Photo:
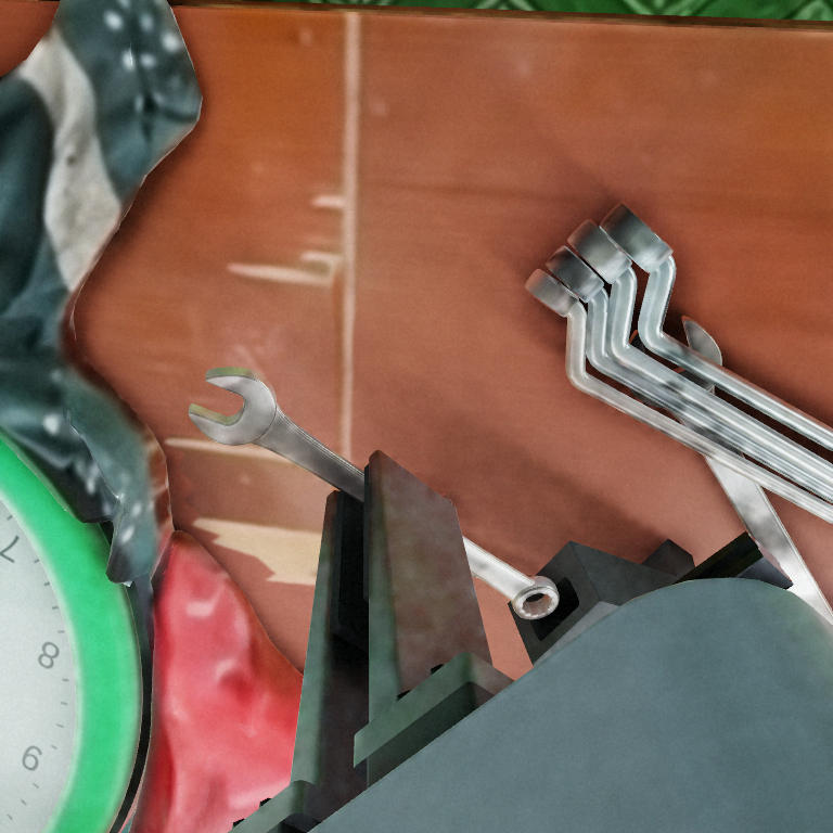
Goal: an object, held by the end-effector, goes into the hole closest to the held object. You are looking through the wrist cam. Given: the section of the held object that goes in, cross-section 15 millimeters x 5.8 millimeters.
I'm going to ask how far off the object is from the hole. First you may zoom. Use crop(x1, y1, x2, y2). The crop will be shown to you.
crop(440, 540, 620, 720)
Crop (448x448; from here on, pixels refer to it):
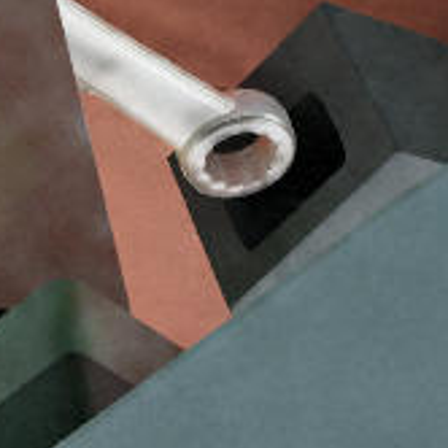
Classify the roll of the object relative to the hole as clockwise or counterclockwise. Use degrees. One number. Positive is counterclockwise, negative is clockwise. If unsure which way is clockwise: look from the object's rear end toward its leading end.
1
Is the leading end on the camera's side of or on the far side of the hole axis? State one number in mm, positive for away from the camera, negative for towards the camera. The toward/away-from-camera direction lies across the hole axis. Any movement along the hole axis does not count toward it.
0
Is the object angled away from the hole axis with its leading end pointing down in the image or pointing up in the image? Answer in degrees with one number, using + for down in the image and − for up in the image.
13
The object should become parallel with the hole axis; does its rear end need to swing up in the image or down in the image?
down
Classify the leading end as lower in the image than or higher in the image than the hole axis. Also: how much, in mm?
0 mm
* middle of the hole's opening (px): (280, 171)
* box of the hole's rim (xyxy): [215, 85, 351, 257]
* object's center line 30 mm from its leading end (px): (114, 67)
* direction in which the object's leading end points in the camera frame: [0.72, 0.52, 0.46]
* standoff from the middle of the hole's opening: 1 mm
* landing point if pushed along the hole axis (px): (280, 169)
